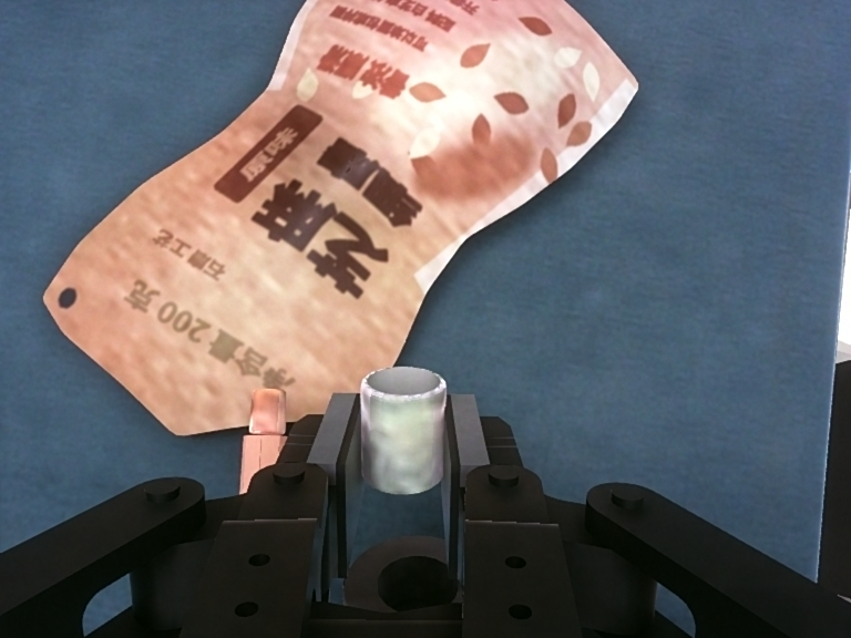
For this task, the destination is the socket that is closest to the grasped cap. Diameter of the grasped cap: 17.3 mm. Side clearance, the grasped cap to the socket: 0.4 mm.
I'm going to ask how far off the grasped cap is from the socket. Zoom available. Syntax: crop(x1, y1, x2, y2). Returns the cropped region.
crop(190, 298, 530, 638)
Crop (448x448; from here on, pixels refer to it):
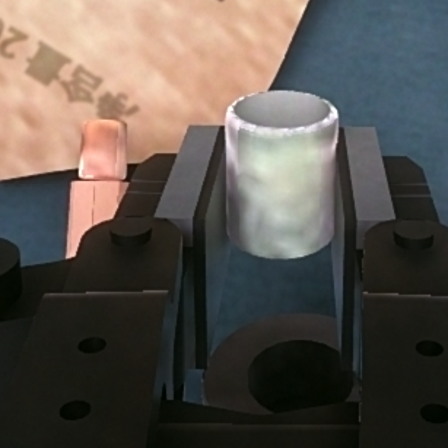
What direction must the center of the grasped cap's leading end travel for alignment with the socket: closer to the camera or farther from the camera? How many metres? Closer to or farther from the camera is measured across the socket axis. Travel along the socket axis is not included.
0.0022 m closer
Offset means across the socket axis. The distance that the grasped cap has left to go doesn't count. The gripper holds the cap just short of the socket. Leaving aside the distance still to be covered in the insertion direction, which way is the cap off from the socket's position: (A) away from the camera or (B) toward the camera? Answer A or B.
A
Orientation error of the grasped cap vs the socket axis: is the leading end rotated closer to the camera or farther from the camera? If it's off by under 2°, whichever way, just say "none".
Closer
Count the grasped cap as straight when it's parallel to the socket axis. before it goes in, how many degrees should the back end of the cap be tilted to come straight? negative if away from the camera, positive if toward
+6°
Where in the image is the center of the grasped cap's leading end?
[280, 233]
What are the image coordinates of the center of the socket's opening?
[300, 376]
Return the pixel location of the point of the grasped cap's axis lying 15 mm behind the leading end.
[281, 147]
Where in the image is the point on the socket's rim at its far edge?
[300, 339]
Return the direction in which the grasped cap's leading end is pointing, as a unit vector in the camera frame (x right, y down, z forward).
[-0.02, 0.95, 0.30]
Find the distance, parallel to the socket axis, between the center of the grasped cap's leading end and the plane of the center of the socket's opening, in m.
0.0276 m
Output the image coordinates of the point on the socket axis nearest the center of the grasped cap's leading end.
[302, 241]
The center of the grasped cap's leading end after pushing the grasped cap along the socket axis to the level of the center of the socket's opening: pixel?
[280, 367]
